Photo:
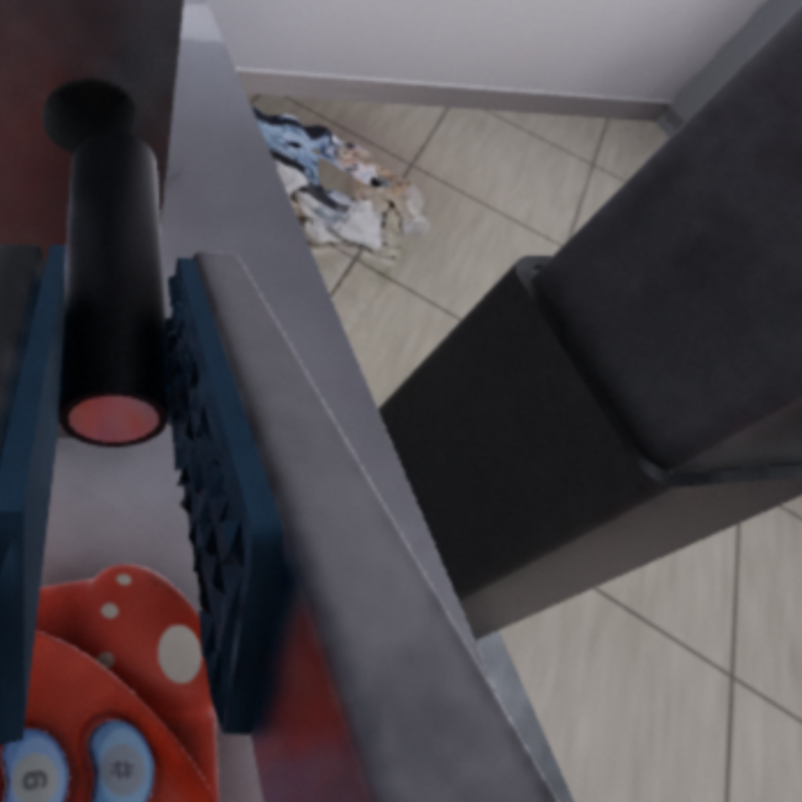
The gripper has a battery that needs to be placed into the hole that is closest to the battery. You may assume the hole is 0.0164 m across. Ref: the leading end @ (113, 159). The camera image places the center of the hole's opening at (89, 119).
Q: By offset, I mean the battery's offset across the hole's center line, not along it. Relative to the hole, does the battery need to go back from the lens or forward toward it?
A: Forward toward the lens, 2 mm.
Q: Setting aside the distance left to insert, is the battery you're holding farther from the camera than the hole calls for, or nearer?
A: Farther
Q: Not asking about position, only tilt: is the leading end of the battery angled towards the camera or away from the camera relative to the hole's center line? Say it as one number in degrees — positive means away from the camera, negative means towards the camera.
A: 2
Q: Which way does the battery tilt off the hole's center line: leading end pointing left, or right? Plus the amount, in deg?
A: Left, 1 degree
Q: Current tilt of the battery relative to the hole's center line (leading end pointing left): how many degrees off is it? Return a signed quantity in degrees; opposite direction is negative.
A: 1
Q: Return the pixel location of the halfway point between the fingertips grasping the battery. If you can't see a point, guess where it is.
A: (114, 318)
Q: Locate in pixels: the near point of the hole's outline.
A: (90, 78)
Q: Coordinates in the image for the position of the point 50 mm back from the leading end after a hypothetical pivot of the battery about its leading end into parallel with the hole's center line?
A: (107, 423)
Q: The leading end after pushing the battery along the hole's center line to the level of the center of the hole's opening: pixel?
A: (114, 131)
